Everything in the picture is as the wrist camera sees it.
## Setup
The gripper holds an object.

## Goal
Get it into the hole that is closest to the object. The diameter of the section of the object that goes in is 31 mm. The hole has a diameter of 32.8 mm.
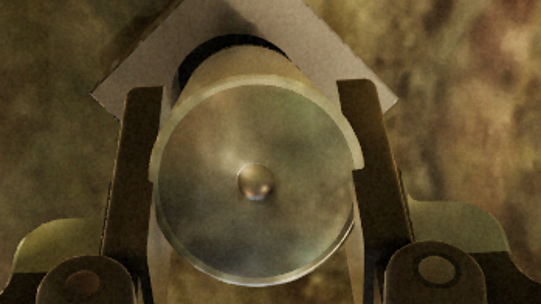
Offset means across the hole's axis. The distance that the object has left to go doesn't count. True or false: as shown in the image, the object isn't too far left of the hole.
True

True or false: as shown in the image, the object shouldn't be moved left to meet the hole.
False

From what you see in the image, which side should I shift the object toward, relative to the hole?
The left

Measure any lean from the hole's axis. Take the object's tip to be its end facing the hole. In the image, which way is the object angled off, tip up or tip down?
Tip down

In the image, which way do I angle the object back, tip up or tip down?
Tip up
